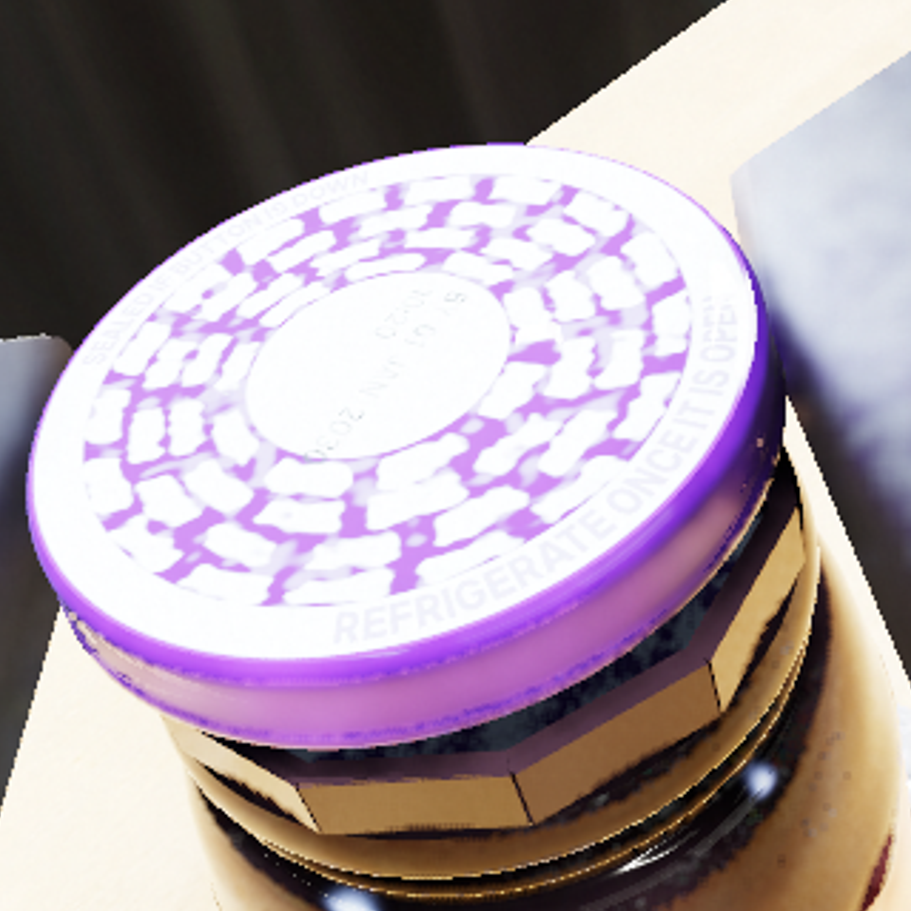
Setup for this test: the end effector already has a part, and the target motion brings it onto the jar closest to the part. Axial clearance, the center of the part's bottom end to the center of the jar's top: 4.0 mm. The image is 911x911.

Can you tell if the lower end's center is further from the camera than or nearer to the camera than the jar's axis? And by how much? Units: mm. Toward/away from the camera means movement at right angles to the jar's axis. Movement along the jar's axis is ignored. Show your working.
Lower end at (397, 416), jar at (436, 479)
Gap along the axis ≈ 4.0 mm
Pushed straight on, it lands at (410, 448)
Its miss has a component of 38.1 px further from the camera
Scale that way ≈ 7.3 px/mm
Offset = 38.1 / 7.3 = 5.2 mm
Answer: 5.2 mm further

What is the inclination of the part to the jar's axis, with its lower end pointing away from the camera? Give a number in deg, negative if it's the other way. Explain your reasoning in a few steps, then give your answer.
If it were straight, the part would be seen about 52° from end-on
It's seen about 49° from end-on
Its top leans 52 - 49 = 3° nearer to the camera, so its lower end points further from the camera
Answer: 3

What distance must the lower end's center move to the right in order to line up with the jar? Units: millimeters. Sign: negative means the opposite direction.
1.3
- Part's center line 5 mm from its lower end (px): (382, 376)
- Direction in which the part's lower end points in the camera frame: [0.30, 0.77, 0.56]
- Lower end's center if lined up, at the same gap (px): (424, 446)
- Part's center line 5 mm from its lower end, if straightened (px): (381, 374)
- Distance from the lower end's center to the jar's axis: 5.4 mm
